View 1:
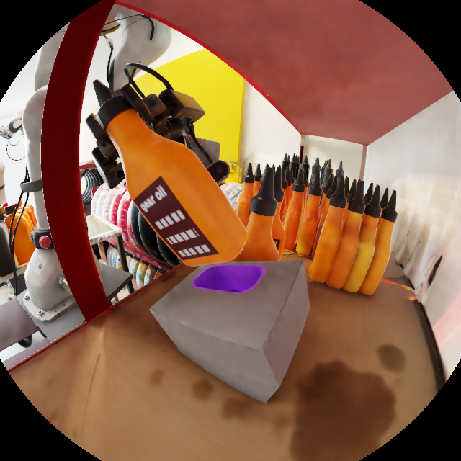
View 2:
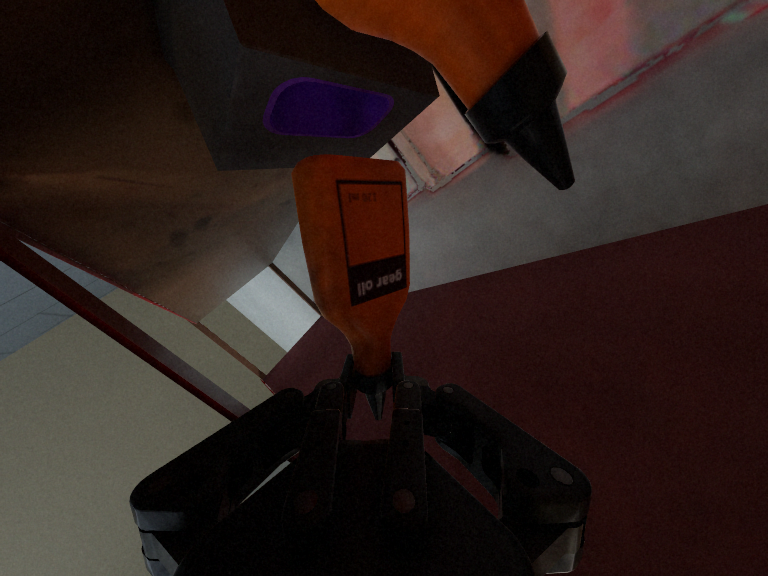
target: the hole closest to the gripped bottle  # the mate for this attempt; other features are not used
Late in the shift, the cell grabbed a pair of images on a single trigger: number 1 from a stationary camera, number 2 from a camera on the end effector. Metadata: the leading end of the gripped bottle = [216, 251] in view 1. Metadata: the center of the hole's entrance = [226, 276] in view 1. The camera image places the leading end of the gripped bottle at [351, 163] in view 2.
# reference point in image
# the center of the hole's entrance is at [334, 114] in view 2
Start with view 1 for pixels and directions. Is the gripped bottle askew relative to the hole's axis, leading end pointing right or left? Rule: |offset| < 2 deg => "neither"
right
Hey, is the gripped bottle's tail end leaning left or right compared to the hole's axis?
left
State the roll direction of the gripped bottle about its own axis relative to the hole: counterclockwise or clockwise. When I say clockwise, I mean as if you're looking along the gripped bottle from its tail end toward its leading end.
counterclockwise
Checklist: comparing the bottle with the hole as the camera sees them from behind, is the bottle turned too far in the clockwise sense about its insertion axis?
No
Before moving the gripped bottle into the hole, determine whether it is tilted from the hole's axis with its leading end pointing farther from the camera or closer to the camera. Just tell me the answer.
farther
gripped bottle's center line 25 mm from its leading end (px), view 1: [196, 226]
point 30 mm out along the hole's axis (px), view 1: [212, 243]
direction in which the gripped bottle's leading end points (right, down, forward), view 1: [0.52, 0.75, 0.41]
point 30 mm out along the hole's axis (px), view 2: [355, 177]
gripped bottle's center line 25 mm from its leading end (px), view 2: [357, 216]
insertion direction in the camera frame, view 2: [-0.33, -0.93, -0.15]
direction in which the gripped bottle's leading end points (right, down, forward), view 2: [-0.08, -0.95, -0.30]
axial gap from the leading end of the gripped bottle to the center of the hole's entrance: 23.2 mm
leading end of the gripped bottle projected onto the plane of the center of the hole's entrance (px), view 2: [334, 114]
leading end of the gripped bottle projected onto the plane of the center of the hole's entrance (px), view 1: [226, 276]
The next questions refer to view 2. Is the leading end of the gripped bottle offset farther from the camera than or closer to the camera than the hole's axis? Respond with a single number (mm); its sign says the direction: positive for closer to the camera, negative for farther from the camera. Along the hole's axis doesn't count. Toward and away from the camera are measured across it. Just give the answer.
-0.1
